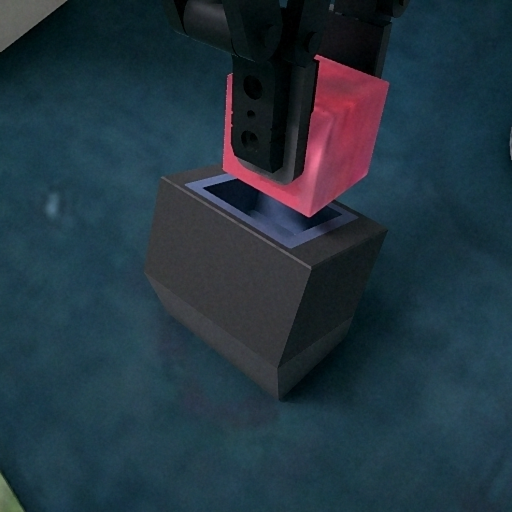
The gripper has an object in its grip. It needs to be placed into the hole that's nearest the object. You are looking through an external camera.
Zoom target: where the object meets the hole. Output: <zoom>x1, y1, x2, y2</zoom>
<zoom>150, 60, 440, 350</zoom>
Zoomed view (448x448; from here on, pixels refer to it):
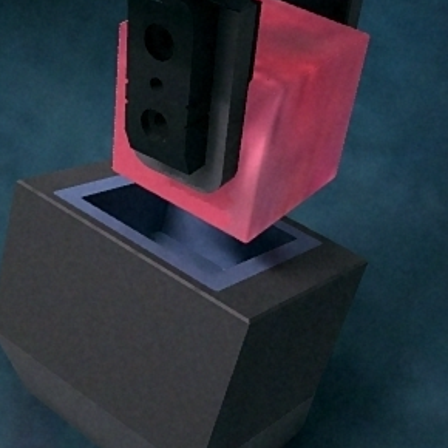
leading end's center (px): (225, 174)
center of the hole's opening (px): (191, 218)
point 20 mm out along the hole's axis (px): (214, 137)
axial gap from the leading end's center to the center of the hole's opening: 13 mm
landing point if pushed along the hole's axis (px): (209, 227)
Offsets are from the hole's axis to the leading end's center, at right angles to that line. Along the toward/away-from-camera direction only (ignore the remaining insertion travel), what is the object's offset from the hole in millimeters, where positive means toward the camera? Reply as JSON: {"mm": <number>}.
{"mm": 2}
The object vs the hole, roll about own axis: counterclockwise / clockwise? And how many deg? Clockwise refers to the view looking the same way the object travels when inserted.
counterclockwise, 1°
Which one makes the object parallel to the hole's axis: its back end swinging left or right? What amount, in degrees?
right, 7°
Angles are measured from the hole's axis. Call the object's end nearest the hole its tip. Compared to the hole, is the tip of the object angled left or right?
Right.
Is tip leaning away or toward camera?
away
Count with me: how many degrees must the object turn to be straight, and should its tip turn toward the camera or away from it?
13 degrees, toward the camera.
